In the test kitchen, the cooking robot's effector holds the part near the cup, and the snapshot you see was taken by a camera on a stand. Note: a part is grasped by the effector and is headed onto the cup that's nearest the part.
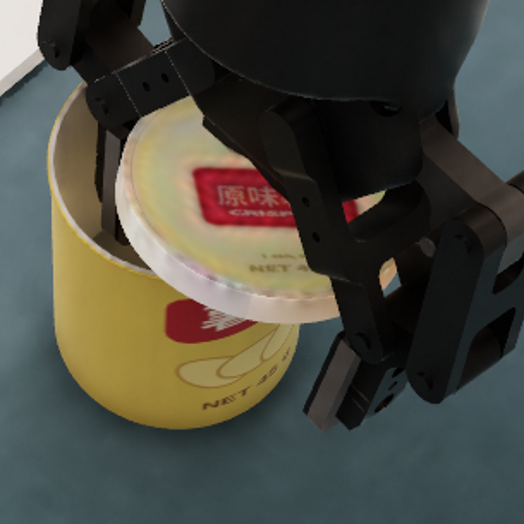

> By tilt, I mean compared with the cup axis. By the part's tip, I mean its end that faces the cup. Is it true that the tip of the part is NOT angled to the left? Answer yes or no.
no
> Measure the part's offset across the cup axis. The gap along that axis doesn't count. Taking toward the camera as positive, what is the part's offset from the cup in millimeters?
20.4 mm
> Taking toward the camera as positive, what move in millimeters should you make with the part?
-20.4 mm
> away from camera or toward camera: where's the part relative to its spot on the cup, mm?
toward camera, 20.4 mm
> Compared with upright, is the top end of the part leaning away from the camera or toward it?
away
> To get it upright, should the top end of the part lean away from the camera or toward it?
toward
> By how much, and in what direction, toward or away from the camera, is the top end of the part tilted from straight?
15° away from the camera
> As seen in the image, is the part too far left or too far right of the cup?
Too far right
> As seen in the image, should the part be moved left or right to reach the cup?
Left
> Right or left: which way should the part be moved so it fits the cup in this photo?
left
